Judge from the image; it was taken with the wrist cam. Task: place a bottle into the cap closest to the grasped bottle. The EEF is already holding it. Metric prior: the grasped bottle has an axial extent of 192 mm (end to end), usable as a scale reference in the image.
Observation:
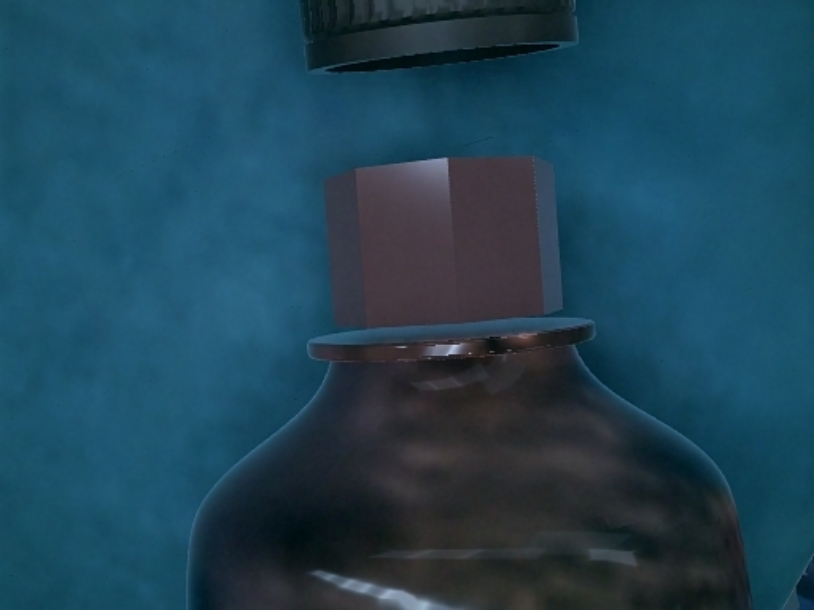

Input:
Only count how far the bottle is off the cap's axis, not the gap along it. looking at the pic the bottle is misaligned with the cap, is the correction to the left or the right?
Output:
to the right

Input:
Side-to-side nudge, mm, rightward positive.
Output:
2 mm

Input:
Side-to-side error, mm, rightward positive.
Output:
-2 mm

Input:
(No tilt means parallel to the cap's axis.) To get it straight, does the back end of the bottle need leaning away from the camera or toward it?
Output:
Away from the camera
